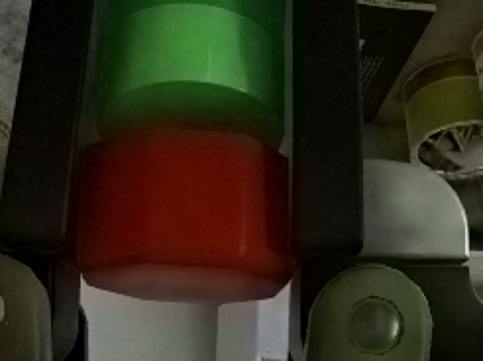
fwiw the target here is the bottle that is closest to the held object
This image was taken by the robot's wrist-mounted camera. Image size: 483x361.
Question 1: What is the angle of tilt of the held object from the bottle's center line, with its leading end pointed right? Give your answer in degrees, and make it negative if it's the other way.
0
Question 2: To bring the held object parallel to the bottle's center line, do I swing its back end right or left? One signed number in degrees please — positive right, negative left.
0
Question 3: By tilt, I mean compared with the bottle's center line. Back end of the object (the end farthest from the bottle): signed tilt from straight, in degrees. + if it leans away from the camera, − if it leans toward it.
9°
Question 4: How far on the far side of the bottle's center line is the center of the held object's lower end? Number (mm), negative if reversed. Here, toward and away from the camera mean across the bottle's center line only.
0.1
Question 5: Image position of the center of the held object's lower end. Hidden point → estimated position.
(189, 169)
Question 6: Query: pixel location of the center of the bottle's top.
(189, 136)
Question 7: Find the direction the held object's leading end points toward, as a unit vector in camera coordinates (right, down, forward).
[0.04, -0.93, 0.37]
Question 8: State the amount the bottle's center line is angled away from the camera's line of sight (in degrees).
58°
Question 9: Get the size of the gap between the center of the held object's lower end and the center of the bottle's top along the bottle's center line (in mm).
4.3 mm
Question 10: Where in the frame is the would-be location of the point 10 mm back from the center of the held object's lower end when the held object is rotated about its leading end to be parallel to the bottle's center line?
(185, 250)
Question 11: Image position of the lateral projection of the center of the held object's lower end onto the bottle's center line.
(187, 168)
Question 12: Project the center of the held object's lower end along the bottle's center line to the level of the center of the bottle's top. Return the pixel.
(191, 136)
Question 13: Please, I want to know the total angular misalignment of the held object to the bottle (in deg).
9°
